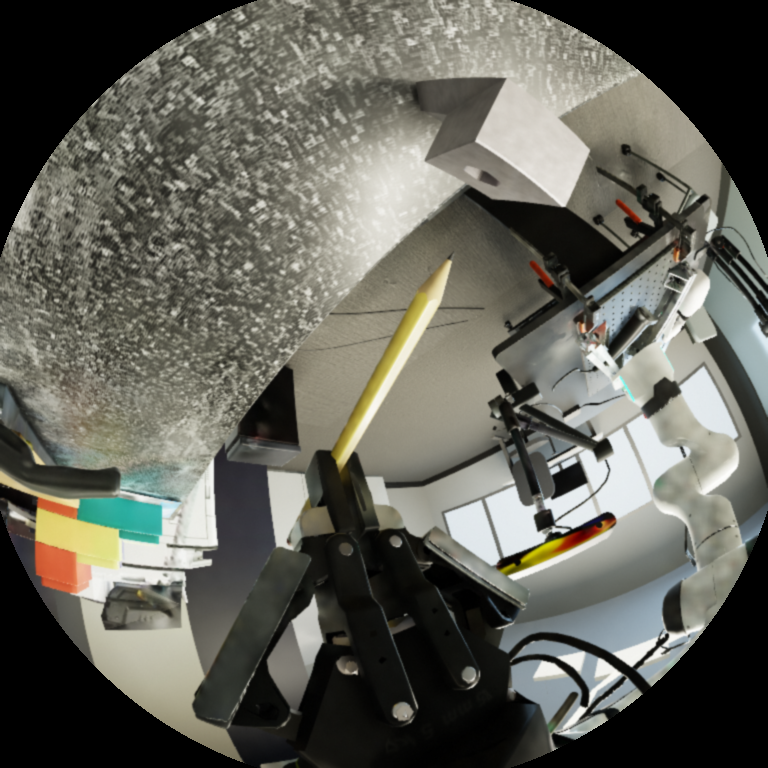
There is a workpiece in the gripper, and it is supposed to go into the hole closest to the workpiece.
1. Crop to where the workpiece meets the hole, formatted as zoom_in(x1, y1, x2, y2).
zoom_in(340, 140, 610, 410)
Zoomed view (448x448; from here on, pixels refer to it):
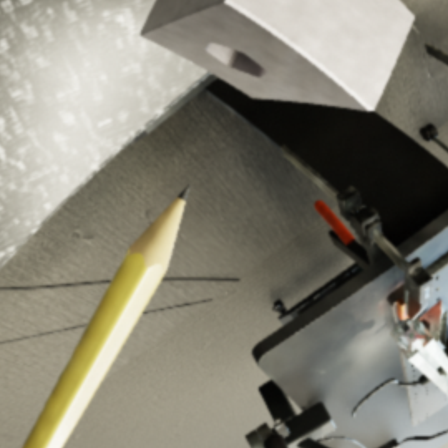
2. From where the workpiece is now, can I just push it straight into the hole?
No. Swing the workpiece's back end 3 deg right, pivoting on its leading end. Move the workpiece 2.1 mm left. Then guide it straight in.
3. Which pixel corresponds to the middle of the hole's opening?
(235, 60)
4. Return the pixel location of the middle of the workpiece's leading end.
(189, 184)
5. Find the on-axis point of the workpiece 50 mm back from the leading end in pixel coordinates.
(64, 406)
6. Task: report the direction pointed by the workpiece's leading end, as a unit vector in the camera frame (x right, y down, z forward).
[0.43, -0.76, -0.48]
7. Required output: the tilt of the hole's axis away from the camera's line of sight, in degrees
73 deg
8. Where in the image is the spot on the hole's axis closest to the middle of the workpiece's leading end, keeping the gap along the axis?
(178, 179)
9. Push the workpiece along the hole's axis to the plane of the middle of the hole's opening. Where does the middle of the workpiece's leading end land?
(247, 66)
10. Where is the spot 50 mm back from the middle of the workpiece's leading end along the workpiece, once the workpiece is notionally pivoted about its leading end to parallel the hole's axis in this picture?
(78, 410)
